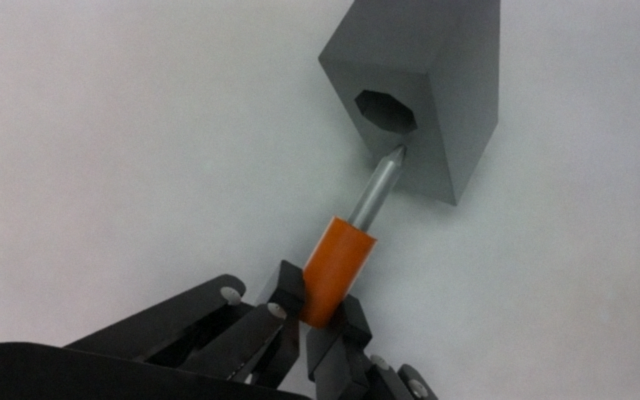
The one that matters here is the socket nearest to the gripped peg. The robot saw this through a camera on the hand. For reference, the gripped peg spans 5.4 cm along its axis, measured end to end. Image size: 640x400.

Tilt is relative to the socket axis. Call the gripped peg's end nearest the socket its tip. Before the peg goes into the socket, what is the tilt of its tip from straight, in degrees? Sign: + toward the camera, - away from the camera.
+12°
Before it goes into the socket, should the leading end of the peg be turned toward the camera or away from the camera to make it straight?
away
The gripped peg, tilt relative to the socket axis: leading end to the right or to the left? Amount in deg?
Right, 1°
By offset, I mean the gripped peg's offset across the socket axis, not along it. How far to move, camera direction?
9 mm toward the camera.
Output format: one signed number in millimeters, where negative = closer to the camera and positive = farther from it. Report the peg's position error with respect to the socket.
9
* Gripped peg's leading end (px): (403,145)
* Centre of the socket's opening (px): (385,113)
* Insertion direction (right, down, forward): [0.49, -0.85, 0.18]
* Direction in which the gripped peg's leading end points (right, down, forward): [0.50, -0.87, -0.03]
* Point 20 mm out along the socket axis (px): (346,180)
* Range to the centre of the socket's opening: 9.0 cm
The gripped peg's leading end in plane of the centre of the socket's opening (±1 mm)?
Yes
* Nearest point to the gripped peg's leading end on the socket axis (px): (383,116)
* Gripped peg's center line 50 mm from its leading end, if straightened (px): (312,311)
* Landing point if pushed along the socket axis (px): (404,142)
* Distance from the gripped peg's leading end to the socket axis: 12 mm
